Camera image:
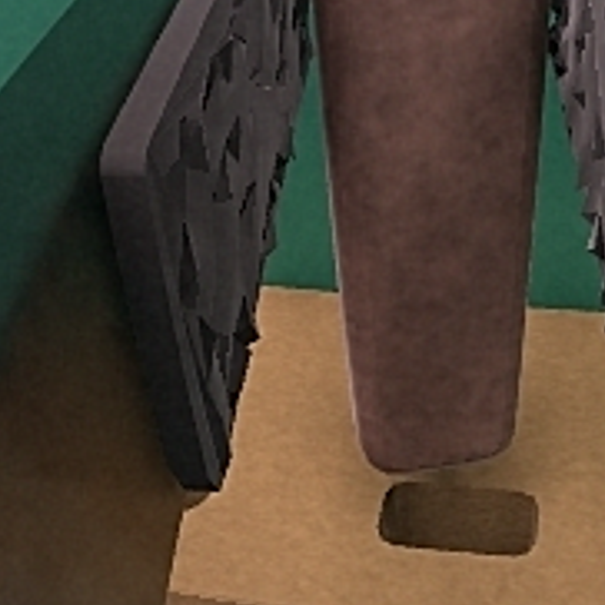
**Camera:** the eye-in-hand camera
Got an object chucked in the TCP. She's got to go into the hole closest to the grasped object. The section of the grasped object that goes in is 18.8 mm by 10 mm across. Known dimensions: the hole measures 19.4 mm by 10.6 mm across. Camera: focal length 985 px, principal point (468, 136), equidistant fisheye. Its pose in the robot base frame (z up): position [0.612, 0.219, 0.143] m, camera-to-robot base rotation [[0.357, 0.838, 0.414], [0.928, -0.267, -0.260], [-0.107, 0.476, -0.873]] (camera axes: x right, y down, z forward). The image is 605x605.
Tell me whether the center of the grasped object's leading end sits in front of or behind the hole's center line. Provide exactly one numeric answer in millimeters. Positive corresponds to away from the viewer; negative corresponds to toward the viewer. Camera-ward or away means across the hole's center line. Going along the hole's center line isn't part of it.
3.1

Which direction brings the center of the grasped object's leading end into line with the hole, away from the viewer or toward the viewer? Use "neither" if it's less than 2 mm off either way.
toward

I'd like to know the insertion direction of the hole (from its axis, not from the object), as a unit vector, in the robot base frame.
[0.93, -0.37, 0.00]

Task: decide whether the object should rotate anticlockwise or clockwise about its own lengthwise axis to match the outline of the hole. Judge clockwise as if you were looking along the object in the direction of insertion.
clockwise

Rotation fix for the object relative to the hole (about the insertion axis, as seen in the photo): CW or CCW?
CW

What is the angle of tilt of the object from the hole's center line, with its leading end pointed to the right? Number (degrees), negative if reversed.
0

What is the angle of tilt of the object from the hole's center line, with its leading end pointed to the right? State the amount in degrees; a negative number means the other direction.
0

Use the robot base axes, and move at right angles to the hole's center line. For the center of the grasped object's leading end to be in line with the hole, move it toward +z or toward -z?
+z

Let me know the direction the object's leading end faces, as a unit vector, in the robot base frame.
[0.93, -0.37, 0.03]

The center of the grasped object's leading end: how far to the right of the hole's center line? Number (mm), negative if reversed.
-2.8

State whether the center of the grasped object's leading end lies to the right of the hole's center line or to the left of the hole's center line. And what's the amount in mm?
2.8 mm left

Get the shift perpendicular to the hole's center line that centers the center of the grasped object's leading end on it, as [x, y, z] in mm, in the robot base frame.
[1.2, 3.0, 2.7]
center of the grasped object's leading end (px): (435, 448)
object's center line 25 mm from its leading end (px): (434, 278)
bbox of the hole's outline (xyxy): [377, 481, 539, 556]
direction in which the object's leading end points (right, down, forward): [-0.02, 0.89, 0.46]
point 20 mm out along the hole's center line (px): (459, 404)
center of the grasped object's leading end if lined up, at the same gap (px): (459, 467)
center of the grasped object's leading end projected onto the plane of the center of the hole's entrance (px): (436, 499)
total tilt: 2 degrees
